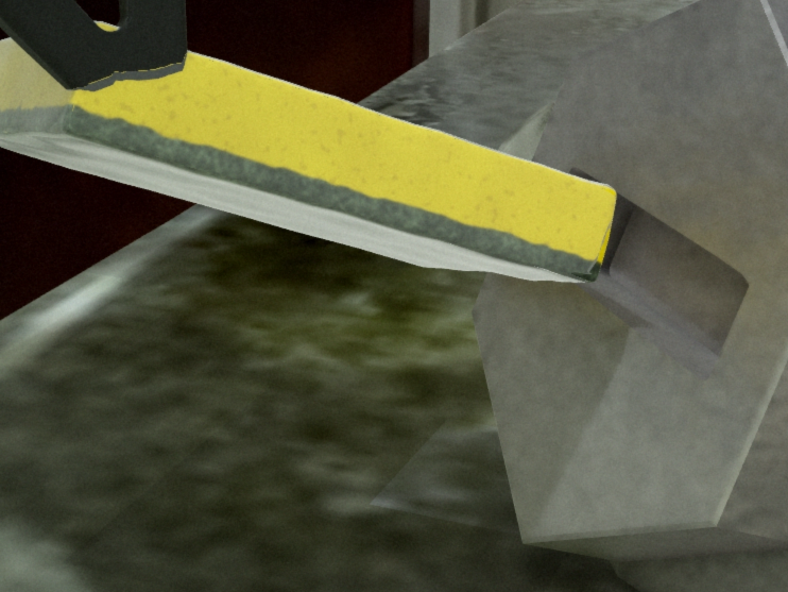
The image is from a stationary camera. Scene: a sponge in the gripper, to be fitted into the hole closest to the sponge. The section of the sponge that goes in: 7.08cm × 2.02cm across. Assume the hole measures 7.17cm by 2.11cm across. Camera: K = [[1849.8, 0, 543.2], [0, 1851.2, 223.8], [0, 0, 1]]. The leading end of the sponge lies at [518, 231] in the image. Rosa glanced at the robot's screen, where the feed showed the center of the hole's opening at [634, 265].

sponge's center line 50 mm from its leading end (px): [302, 167]
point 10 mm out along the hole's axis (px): [593, 253]
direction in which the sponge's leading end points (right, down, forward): [0.82, 0.25, 0.52]
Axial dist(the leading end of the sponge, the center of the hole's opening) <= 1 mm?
no
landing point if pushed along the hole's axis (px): [565, 245]
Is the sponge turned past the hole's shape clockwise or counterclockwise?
counterclockwise
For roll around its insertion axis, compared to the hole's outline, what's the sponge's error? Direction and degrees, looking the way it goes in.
Counterclockwise 17°
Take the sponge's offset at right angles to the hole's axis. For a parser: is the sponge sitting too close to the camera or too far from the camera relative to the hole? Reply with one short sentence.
It is too far from the camera.
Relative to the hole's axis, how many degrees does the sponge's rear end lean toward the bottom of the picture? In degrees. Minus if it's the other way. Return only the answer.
0
